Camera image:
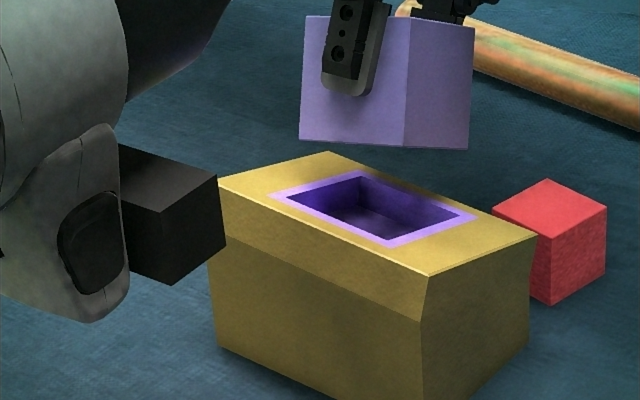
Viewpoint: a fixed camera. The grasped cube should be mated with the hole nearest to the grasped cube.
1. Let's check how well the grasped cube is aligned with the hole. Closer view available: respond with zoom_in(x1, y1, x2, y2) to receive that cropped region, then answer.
zoom_in(200, 0, 540, 340)
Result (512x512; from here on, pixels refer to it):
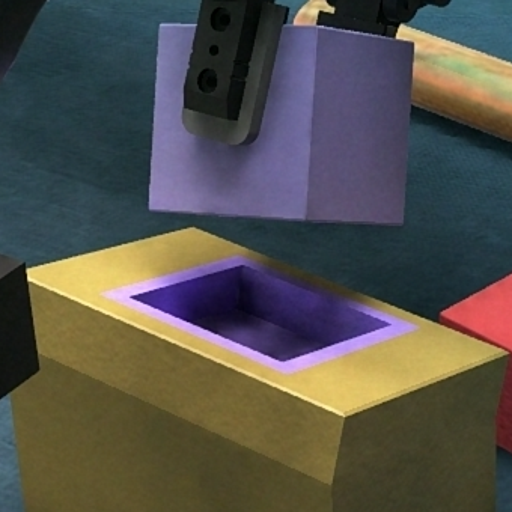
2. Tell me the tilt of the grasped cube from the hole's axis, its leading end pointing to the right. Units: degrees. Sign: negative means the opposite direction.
7
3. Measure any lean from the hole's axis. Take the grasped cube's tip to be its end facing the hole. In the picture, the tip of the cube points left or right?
right
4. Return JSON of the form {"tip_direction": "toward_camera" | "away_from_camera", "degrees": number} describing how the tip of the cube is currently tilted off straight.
{"tip_direction": "toward_camera", "degrees": 17}
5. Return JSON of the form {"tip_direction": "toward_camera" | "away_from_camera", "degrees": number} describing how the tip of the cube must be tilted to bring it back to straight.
{"tip_direction": "away_from_camera", "degrees": 17}
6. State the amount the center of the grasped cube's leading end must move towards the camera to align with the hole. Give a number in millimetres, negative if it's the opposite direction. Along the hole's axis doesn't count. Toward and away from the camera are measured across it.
18.6
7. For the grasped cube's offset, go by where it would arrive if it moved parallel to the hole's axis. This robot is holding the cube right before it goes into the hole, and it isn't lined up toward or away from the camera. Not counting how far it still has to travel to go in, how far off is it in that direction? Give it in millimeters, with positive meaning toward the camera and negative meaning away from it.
-18.6 mm
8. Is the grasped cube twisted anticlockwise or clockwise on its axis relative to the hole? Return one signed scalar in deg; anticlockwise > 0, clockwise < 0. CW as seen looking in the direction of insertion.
1
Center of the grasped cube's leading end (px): (276, 218)
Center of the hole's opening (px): (261, 310)
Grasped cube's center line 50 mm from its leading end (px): (288, 32)
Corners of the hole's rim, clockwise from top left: (127, 296), (242, 264), (392, 324), (282, 362)
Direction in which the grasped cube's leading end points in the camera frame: [-0.06, 1.00, 0.05]
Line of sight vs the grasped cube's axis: 89°
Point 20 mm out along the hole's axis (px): (274, 240)
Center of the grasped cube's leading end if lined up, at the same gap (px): (274, 239)
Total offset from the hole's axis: 18.6 mm
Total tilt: 18°
